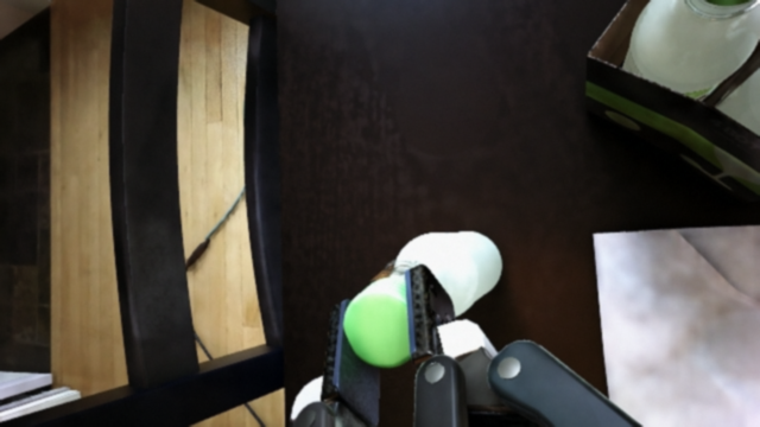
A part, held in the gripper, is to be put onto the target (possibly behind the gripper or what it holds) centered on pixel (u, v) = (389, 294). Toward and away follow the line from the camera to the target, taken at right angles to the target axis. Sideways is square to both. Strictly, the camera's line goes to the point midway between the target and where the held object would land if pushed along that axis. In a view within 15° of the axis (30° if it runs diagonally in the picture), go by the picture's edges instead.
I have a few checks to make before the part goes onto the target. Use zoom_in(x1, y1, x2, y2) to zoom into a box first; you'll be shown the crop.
zoom_in(340, 237, 530, 427)
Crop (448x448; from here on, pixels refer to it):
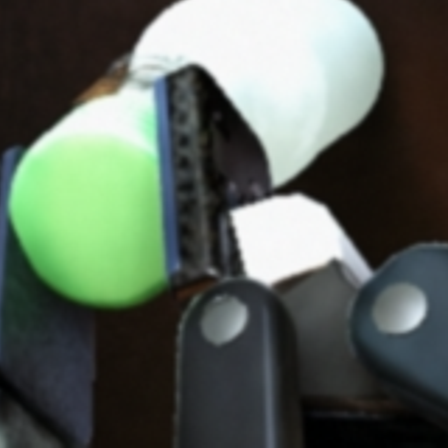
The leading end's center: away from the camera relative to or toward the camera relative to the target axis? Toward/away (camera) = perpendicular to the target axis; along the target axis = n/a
Toward
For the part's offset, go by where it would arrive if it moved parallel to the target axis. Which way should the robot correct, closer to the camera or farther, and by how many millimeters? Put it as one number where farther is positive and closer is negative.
+12 mm
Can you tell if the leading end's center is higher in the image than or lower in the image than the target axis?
Lower
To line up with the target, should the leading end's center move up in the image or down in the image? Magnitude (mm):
7 mm up
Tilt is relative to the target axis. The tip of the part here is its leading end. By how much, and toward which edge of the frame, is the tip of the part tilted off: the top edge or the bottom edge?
8.5° toward the top edge
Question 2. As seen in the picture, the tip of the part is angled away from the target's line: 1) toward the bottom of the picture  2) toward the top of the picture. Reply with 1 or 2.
2
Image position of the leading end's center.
(131, 178)
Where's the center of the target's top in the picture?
(118, 134)
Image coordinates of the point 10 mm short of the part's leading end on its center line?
(112, 199)
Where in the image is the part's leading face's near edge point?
(208, 144)
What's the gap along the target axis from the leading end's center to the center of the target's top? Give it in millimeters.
30 mm
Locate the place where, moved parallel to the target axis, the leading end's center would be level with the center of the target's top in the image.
(194, 146)
